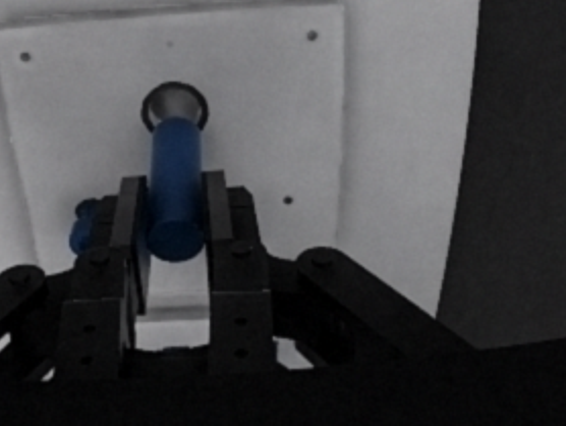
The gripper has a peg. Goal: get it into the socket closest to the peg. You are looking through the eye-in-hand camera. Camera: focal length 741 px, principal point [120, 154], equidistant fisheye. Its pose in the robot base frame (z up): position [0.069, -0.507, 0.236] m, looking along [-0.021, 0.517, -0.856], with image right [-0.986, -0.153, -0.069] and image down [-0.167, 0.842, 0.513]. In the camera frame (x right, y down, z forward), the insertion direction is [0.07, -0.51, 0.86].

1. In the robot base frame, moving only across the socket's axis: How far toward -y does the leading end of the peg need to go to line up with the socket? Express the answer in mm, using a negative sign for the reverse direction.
4.9

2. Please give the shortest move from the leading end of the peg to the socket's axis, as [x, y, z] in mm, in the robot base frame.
[1.7, -4.9, 0.0]

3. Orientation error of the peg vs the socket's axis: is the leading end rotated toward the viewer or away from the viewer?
Toward

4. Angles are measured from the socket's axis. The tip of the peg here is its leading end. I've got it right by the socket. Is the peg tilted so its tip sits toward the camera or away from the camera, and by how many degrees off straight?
Tip toward the camera, 4.3°

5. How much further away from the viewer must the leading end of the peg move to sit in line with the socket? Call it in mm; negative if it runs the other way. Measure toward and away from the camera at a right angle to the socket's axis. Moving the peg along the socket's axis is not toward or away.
-5.2

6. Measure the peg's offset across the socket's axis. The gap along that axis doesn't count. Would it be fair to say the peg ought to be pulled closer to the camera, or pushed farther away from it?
pulled

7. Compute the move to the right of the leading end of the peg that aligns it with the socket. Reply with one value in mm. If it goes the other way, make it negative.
-0.7

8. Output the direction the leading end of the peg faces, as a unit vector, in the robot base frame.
[0.01, -0.08, -1.00]

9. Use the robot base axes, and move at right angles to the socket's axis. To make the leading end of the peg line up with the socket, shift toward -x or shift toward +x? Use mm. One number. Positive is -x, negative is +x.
-1.7
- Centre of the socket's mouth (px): [174, 112]
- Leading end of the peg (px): [176, 137]
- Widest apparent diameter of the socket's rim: 53 px
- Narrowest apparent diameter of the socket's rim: 46 px
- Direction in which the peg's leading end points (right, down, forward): [0.07, -0.58, 0.81]
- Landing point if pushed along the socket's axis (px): [176, 126]
